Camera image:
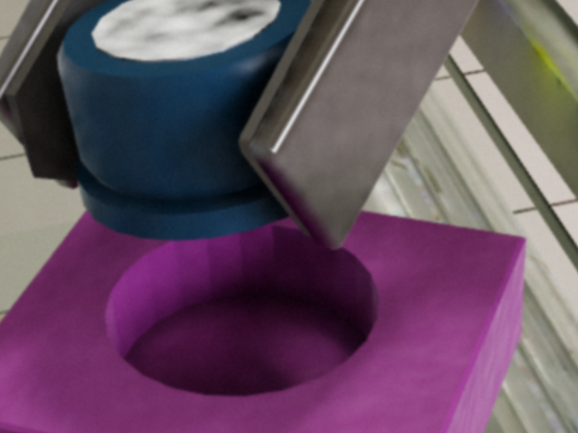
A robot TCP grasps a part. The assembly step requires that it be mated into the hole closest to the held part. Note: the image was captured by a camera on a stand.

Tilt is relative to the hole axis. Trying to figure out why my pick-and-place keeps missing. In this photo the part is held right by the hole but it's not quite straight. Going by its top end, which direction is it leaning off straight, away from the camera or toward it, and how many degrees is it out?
Away from the camera, 6.1°
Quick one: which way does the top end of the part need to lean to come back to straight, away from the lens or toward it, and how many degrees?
Toward the lens, 6.1°
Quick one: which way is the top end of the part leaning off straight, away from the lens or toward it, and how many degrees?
Away from the lens, 6.1°
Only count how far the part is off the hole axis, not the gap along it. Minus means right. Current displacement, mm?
2.3 mm
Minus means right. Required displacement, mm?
-2.3 mm
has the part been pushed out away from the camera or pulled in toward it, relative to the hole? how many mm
pushed out away from the camera, 4.9 mm
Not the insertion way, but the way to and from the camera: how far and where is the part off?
4.9 mm too far from the camera
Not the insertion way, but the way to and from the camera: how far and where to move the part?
4.9 mm closer to the camera
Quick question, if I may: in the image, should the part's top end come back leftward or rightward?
It should come back 5.0° rightward.
